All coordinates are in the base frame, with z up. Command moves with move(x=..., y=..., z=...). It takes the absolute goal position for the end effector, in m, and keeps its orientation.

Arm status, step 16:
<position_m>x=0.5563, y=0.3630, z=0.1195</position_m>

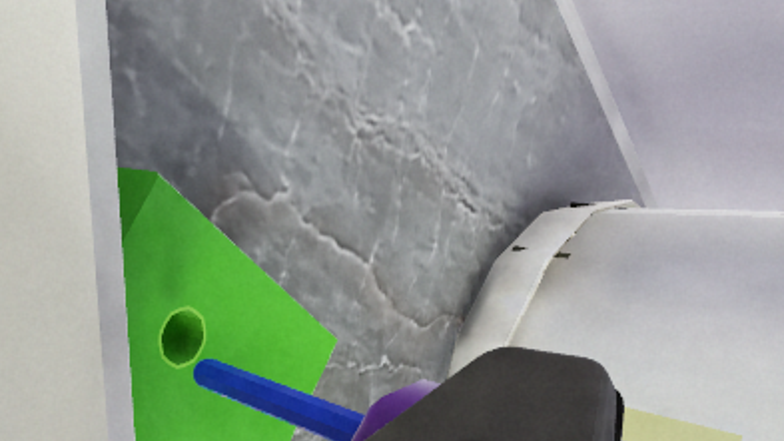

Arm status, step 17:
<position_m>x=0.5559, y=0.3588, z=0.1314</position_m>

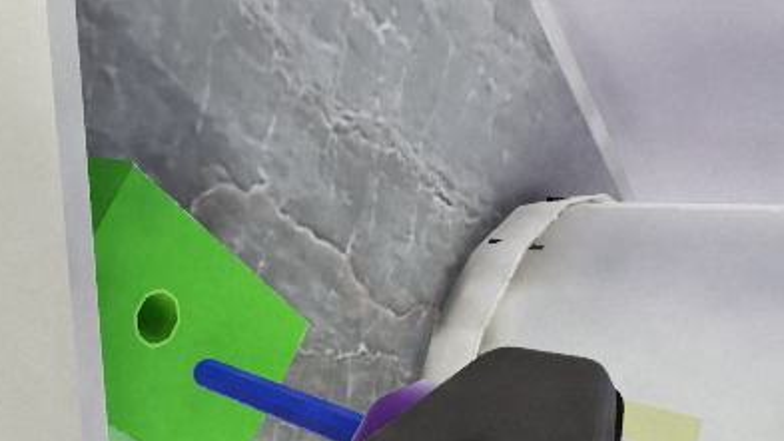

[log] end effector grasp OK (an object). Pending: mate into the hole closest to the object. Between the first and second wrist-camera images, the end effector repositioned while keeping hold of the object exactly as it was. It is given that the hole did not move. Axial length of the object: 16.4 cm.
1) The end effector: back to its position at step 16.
move(x=0.5563, y=0.3630, z=0.1195)
